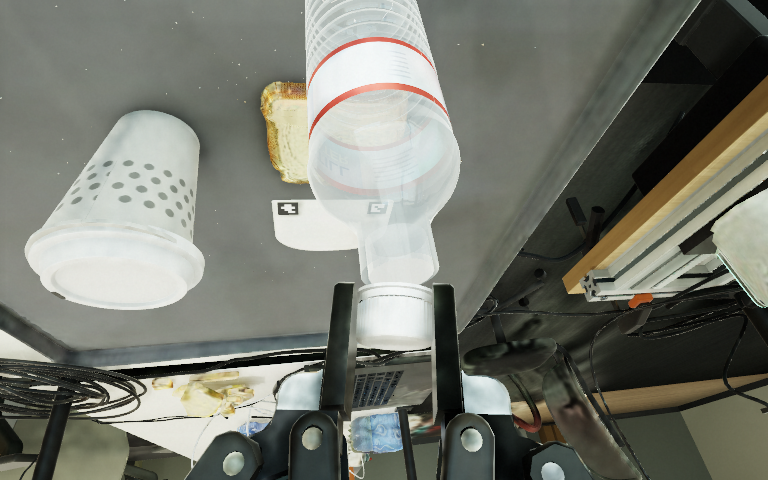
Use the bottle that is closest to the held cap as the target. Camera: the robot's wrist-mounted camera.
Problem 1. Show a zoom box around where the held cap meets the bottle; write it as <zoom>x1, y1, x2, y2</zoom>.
<zoom>310, 250, 470, 410</zoom>
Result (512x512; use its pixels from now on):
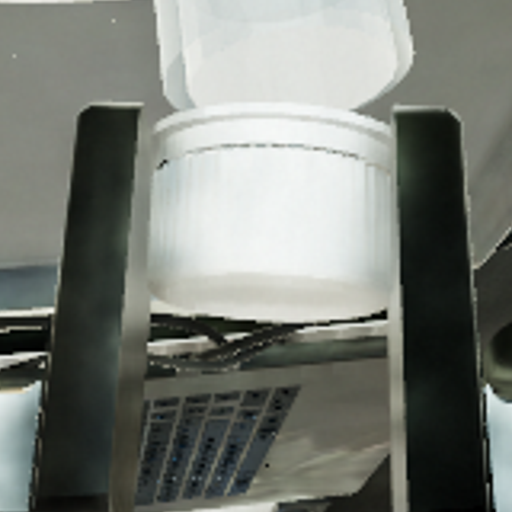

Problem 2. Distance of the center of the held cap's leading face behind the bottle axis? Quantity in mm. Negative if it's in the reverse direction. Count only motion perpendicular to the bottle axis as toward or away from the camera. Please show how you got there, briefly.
Leading end at (276, 141), bottle at (293, 80)
Gap along the axis ≈ 5.2 mm
Pushed straight on, it lands at (269, 97)
Its miss has a component of 13.5 px away from the viewer
Scale that way ≈ 4.3 px/mm
Offset = 13.5 / 4.3 = 3.1 mm
Final answer: 3.1

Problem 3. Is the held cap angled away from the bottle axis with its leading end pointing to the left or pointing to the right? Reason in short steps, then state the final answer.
Leading end at (276, 141)
10 mm back along its center line: (273, 235)
If it were straight, that would be at (290, 231)
The difference has a component of 17.8 px to the left
At about 9.87 px/mm, that's 17.8 / 9.87 = 1.8 mm
Its tail end leans asin(1.8 / 10) = 10° that way, so its leading end points to the right
Final answer: right

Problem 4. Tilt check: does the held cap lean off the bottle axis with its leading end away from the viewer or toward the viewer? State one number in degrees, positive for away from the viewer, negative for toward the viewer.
-6

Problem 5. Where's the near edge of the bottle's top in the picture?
(286, 28)

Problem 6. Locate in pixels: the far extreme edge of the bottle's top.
(300, 125)

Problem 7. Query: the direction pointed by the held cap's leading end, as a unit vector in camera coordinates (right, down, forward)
[0.05, -0.90, 0.43]

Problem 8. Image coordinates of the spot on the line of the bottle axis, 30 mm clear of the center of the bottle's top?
(341, 364)
